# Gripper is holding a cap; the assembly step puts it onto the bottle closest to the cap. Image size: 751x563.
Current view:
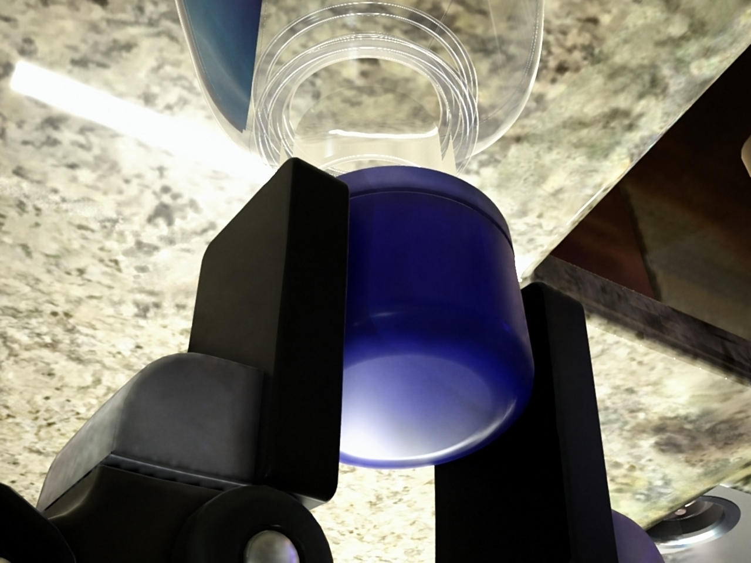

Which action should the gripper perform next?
Move the cap 3 mm to the left and 2 mm away from the viewer. Then push it straight on.
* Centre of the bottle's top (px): (368, 221)
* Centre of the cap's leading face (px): (390, 257)
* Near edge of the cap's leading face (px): (387, 163)
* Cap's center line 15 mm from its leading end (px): (397, 350)
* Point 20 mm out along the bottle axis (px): (372, 335)
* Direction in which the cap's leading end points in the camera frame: [-0.04, -0.74, 0.68]
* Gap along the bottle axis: 9 mm
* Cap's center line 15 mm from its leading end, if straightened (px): (395, 349)
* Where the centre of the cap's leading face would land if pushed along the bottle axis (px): (387, 209)
